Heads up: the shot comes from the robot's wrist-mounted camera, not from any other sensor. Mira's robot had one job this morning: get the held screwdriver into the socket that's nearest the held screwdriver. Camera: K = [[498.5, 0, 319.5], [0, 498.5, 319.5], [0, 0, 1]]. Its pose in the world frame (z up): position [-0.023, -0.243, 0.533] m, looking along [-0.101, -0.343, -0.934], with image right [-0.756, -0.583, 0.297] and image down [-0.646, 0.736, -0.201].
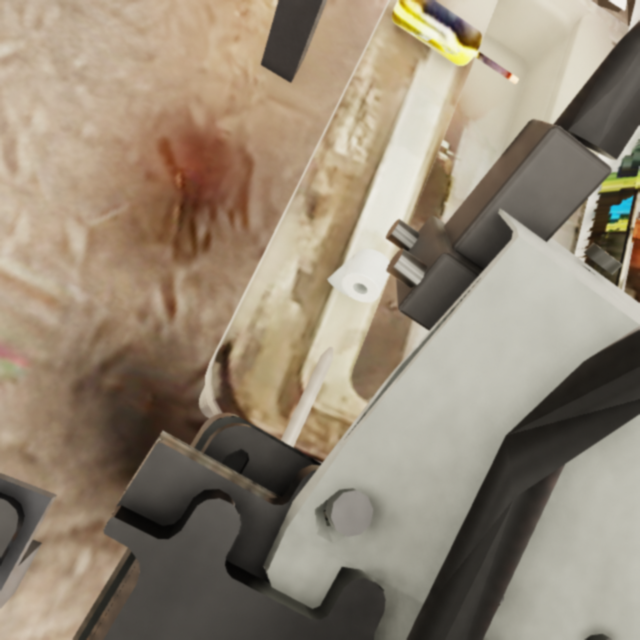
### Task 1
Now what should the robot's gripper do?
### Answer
Shift the held screwdriver 3.5 mm away from the viewer. Then push it straight in.

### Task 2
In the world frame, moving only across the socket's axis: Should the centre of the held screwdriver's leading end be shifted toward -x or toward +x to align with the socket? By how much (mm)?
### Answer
-x, 0.8 mm

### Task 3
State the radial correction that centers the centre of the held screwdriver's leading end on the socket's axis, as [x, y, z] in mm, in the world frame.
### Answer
[-0.8, 0.7, -3.3]

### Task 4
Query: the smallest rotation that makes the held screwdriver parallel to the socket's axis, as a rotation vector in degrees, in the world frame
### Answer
[1, 0, -1]

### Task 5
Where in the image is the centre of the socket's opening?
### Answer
[360, 288]

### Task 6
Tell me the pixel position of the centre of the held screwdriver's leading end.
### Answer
[331, 347]

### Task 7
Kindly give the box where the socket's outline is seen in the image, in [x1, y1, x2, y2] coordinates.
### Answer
[353, 283, 367, 294]

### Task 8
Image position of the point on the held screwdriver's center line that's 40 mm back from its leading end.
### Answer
[291, 432]

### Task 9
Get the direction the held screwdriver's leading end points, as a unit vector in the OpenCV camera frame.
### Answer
[0.38, -0.76, 0.53]

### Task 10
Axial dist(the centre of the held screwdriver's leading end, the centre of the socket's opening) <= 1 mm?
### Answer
No

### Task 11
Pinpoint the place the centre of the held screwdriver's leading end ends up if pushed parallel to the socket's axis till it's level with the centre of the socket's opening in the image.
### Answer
[362, 284]

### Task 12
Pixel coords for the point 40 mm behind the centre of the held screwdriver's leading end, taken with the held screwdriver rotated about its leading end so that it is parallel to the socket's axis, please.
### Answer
[290, 430]
